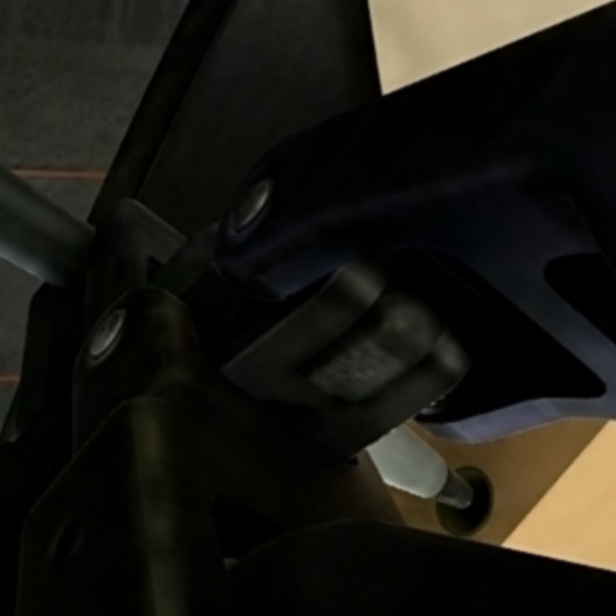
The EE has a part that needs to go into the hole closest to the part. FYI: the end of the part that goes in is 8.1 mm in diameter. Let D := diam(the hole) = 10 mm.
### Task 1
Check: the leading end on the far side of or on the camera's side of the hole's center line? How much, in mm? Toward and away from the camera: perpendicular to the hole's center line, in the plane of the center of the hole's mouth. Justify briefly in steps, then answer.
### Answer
Leading end at (464, 497), hole at (464, 500)
Gap along the axis ≈ 2.5 mm
Pushed straight in, it lands at (473, 502)
Its miss has a component of 8.7 px towards the camera
Scale that way ≈ 5.12 px/mm
Offset = 8.7 / 5.12 = 1.7 mm
=> Camera's side, 1.7 mm

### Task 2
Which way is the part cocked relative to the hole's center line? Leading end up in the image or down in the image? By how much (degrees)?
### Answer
Down, 2°
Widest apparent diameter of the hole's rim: 63 px
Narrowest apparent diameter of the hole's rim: 50 px
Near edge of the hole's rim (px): (487, 513)
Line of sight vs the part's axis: 44°
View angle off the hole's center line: 38°
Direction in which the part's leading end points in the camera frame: [0.73, 0.56, 0.39]
